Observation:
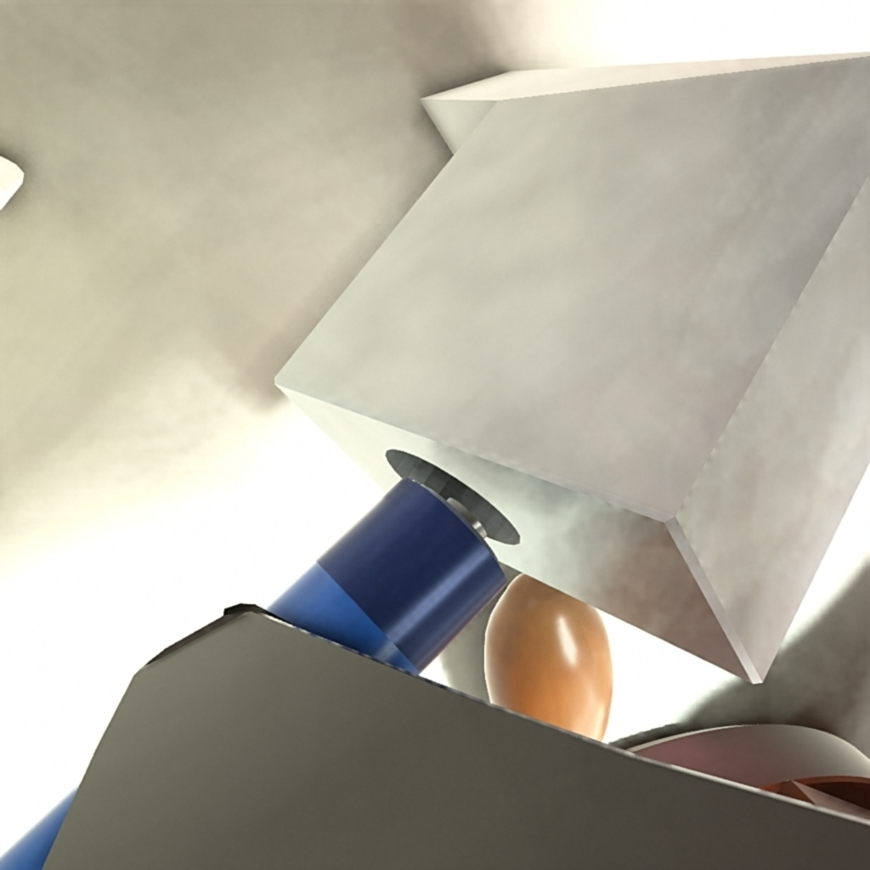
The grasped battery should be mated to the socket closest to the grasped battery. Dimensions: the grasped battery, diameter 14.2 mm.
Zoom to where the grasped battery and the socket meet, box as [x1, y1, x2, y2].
[270, 320, 690, 740]
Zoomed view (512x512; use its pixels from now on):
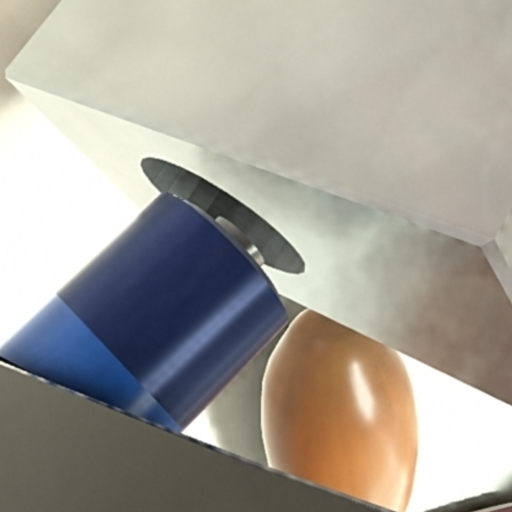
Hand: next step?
Tilt the grasped battery's back end 11.5° to the right, pivoting on its leading end. Move the grasped battery 2.5 mm to the left and 9.0 mm further from the camera. Then push it straight in.
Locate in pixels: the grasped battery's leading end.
(240, 240)
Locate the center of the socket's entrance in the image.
(221, 217)
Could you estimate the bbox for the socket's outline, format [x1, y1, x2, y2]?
[140, 156, 305, 274]
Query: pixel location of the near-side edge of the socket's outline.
(233, 196)
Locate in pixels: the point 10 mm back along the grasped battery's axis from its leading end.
(149, 330)
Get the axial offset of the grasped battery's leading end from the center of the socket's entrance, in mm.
2.7
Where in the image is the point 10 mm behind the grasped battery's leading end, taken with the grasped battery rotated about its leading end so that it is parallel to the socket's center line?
(169, 347)
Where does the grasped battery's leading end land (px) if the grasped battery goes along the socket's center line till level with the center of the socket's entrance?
(258, 213)
